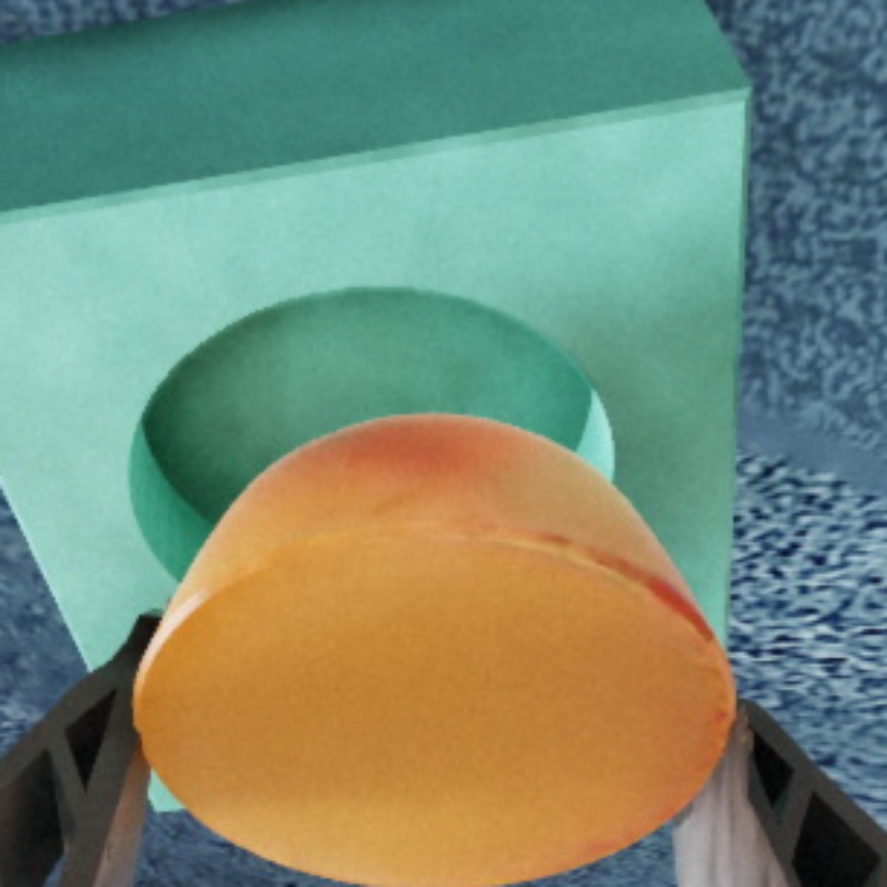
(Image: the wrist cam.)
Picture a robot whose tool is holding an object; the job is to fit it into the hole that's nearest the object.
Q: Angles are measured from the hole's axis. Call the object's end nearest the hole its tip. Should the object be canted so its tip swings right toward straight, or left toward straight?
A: Left
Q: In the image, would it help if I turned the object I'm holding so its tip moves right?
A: No
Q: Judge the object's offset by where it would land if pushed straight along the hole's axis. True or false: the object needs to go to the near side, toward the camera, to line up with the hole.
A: True
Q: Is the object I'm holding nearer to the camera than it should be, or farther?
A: It's farther than it should be.
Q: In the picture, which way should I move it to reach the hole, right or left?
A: left
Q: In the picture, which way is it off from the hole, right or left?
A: right
